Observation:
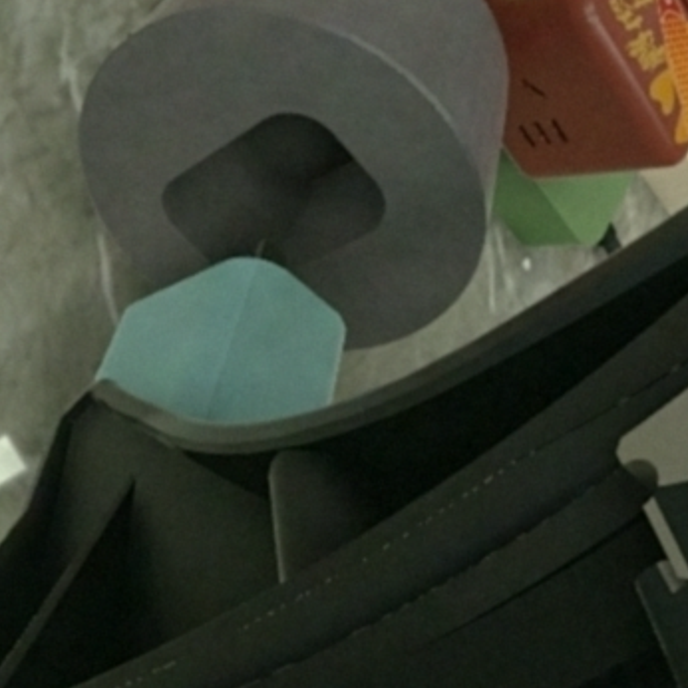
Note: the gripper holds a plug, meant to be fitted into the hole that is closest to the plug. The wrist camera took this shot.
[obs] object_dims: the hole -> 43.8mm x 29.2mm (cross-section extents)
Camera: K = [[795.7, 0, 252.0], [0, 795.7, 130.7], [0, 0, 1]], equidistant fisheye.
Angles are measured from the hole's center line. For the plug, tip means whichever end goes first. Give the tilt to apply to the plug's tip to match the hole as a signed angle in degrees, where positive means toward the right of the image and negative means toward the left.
+7°
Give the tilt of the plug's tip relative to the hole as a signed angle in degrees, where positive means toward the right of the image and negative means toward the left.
-7°
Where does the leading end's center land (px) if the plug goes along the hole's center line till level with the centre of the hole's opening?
(257, 246)
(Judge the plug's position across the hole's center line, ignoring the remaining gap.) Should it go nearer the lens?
Yes
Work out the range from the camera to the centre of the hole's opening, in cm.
14.9 cm
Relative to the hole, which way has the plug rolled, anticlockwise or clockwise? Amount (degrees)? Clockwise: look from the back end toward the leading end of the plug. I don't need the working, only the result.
Clockwise, 1°
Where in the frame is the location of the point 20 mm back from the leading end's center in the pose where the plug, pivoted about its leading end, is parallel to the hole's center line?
(213, 331)
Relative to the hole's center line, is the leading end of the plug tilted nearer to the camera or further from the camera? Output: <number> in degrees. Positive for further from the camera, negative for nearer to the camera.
-4
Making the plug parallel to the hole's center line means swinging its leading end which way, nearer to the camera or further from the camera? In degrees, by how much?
Further, 4°
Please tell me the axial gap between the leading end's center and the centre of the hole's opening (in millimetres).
3.3 mm
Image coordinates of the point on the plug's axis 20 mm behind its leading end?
(224, 341)
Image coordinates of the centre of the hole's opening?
(267, 206)
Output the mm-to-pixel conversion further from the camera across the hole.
3.9
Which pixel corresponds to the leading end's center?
(251, 257)
